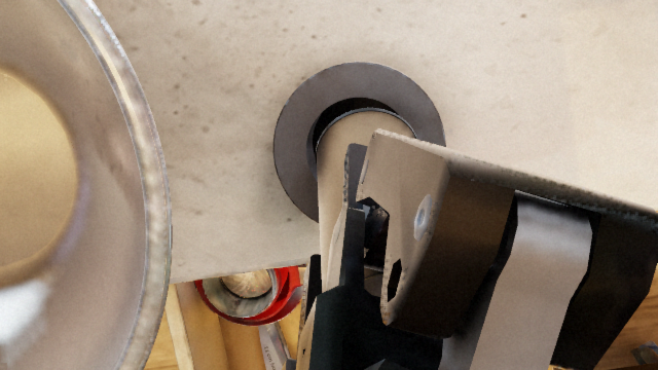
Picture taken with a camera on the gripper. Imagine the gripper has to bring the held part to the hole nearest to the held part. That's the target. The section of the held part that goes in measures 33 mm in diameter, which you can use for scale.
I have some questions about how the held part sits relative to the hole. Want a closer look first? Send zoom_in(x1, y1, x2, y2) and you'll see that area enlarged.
zoom_in(280, 70, 490, 280)
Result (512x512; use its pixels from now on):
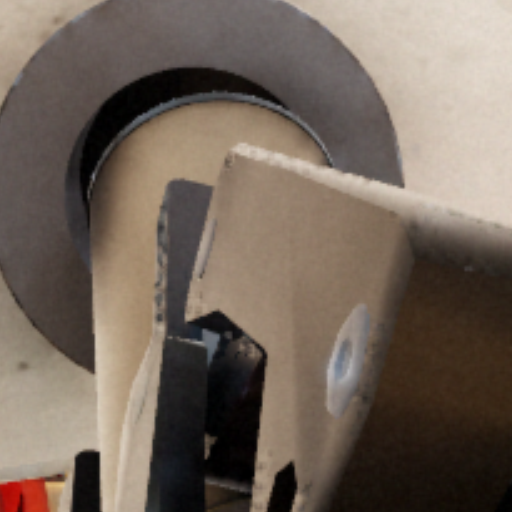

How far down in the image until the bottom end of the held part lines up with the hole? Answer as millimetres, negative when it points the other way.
0

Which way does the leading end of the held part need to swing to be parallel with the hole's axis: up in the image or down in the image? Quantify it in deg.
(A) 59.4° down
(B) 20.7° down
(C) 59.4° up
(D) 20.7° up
B

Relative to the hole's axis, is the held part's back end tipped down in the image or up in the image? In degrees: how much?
down, 20.7°

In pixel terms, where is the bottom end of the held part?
[212, 205]

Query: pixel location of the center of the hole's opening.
[191, 195]

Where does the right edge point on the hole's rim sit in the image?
[321, 197]

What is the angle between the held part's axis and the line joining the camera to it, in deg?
29.2°

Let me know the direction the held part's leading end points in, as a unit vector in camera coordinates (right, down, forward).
[-0.04, -0.52, 0.85]

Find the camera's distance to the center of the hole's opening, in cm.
23.6 cm

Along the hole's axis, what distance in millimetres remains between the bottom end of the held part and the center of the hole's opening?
Hard to tell from nearly end-on: about 0 to 20 mm. A side view would help.

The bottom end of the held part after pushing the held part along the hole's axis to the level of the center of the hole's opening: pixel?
[213, 198]

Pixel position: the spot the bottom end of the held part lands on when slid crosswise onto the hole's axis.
[189, 203]

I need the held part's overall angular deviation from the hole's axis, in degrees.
21.8°
